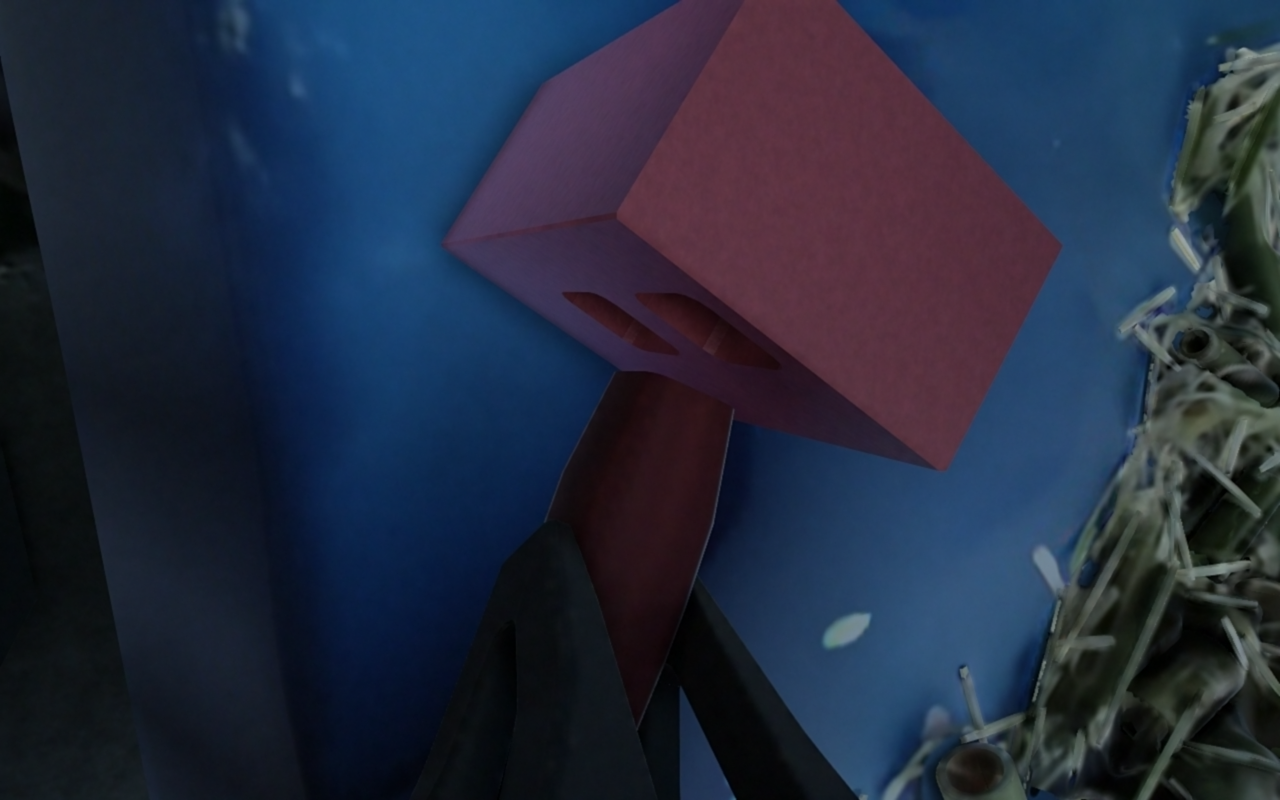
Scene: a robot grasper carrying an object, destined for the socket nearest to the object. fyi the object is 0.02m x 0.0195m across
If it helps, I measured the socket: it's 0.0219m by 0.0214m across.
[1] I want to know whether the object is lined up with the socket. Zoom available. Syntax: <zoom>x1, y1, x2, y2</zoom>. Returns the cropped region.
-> <zoom>370, 200, 820, 650</zoom>
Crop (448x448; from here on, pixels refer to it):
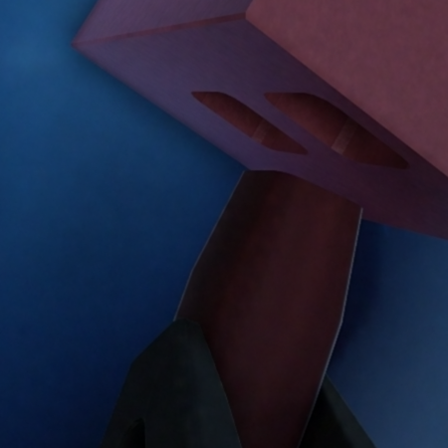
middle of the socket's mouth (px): [335, 130]
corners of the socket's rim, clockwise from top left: [254, 92], [318, 92], [421, 171], [348, 161]
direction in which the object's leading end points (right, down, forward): [0.33, -0.93, 0.14]
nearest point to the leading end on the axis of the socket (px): [300, 191]
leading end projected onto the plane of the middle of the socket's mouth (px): [337, 127]

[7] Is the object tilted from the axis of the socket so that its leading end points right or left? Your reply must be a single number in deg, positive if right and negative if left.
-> -10.6

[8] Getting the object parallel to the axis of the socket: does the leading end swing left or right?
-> right

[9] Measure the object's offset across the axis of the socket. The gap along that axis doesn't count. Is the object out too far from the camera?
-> No

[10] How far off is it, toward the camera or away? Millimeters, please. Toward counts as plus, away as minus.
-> +2.4 mm

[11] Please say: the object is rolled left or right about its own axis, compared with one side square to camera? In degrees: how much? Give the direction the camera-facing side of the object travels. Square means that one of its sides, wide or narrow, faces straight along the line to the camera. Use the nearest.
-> right, 29.0 degrees
